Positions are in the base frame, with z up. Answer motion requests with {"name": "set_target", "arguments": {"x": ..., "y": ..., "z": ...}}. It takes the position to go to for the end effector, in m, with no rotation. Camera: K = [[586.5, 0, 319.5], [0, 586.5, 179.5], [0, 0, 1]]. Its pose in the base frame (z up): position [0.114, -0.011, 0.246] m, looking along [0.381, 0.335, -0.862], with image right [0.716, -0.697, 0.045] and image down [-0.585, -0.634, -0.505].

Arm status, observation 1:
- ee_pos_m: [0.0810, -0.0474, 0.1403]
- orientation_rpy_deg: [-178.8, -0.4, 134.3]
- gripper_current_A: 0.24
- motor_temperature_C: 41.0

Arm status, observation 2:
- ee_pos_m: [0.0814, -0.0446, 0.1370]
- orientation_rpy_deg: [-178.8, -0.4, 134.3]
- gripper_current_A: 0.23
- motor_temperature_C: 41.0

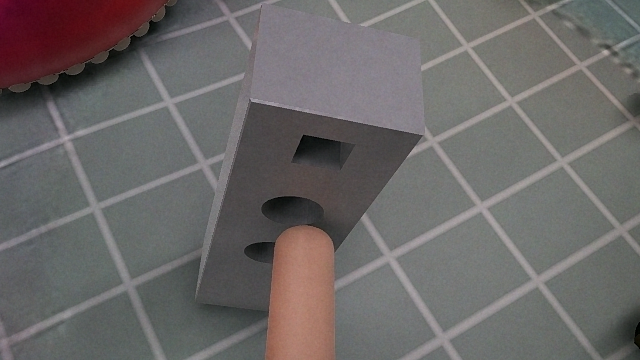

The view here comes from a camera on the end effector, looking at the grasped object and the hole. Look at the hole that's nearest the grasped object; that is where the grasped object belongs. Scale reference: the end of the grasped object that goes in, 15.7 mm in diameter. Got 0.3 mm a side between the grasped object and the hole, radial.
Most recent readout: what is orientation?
[-178.8, -0.4, 134.3]
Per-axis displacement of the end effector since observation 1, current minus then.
[0.0004, 0.0028, -0.0033]
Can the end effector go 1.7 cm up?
{"name": "set_target", "arguments": {"x": 0.0814, "y": -0.0446, "z": 0.1540}}
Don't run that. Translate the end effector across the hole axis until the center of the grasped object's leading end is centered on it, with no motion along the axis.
{"name": "set_target", "arguments": {"x": 0.0790, "y": -0.0420, "z": 0.1449}}
